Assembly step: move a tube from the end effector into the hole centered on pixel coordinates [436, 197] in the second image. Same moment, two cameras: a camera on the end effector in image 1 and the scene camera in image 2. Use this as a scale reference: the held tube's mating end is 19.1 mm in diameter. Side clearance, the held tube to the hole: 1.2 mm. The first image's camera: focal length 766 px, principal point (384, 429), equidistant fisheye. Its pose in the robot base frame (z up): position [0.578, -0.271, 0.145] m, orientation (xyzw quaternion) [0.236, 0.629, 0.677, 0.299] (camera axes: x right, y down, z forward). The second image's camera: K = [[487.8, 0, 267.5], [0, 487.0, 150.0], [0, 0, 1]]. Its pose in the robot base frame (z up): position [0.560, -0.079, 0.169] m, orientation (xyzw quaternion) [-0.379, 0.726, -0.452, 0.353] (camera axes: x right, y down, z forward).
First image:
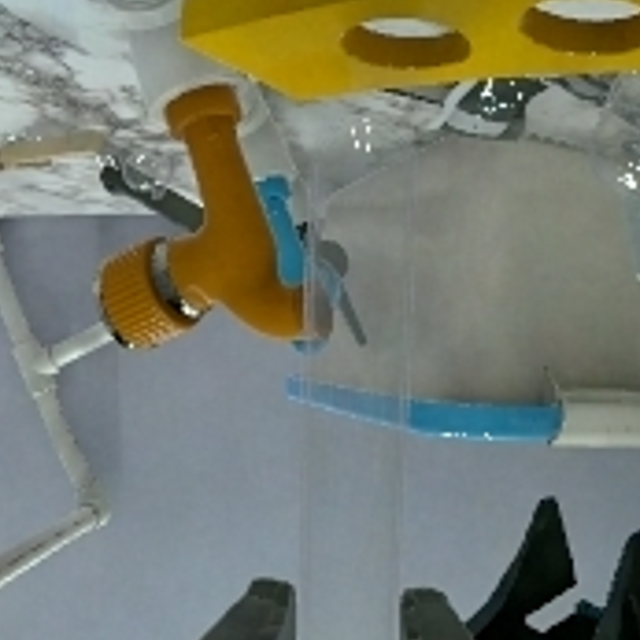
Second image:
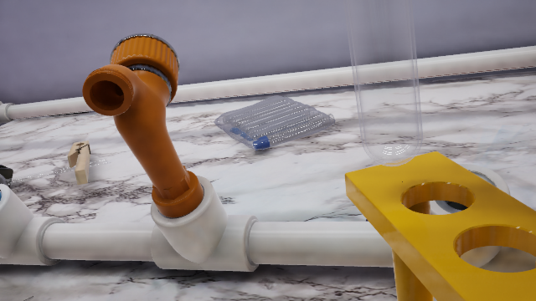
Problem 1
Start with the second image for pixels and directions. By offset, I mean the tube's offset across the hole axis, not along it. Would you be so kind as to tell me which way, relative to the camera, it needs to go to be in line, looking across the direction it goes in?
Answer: Toward the camera
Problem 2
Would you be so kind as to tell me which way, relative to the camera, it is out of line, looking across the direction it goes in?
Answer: Away from the camera
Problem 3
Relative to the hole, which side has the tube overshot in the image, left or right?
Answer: Left
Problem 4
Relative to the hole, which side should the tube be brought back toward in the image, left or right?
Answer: Right
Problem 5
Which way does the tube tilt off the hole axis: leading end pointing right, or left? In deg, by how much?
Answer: 0.8 degrees right
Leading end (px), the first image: (365, 117)
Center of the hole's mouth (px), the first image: (405, 46)
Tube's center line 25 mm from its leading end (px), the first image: (360, 250)
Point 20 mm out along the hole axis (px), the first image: (399, 155)
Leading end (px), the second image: (394, 163)
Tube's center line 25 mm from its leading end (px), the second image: (386, 92)
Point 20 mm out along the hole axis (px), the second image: (433, 139)
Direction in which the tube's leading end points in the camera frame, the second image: [0.19, 0.92, 0.36]
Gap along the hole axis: 1.0 cm
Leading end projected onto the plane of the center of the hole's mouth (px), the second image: (396, 189)
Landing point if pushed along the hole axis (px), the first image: (368, 70)
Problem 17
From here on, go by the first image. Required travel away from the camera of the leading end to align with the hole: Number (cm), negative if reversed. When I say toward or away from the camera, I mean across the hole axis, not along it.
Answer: -1.3
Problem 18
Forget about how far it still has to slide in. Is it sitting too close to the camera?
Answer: No
